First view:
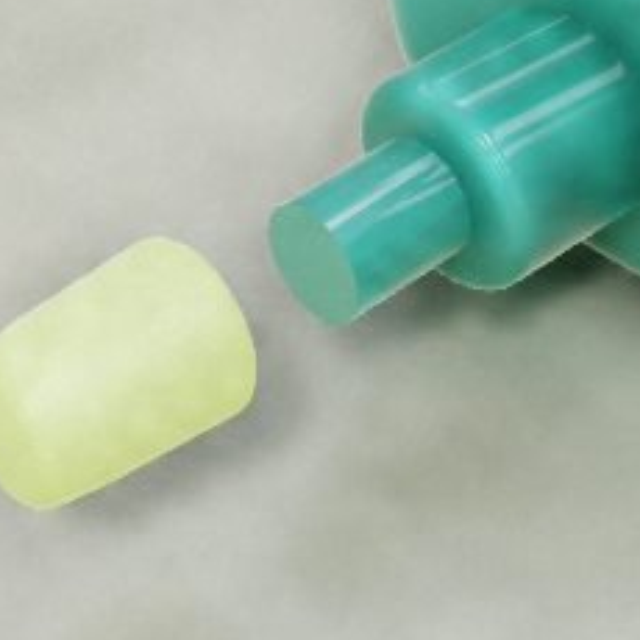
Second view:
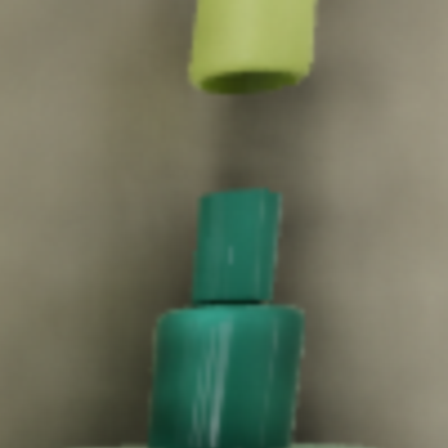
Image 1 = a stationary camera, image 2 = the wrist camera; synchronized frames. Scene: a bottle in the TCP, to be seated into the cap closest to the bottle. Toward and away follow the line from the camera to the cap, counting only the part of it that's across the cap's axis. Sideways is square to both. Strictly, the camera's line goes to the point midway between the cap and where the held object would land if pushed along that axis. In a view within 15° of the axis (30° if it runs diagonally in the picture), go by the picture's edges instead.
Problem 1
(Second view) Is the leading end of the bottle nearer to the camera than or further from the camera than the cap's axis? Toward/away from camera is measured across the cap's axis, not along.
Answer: Further
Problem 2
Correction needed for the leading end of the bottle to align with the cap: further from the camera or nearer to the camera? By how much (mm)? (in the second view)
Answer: 2 mm nearer
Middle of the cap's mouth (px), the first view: (199, 319)
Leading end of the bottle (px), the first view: (312, 264)
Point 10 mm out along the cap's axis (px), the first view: (321, 249)
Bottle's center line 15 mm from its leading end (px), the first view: (475, 164)
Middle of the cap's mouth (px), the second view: (248, 82)
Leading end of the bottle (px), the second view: (239, 196)
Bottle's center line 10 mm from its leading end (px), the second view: (230, 301)
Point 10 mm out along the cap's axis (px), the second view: (238, 196)
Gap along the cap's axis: 10 mm
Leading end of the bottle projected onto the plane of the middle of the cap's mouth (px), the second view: (250, 85)
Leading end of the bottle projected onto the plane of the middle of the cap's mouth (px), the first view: (193, 333)
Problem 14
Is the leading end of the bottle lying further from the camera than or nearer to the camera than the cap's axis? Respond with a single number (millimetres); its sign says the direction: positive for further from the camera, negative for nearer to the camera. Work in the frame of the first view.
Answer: 2
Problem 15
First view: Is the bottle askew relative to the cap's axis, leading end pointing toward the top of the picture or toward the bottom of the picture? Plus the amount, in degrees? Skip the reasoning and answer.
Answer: 1° down
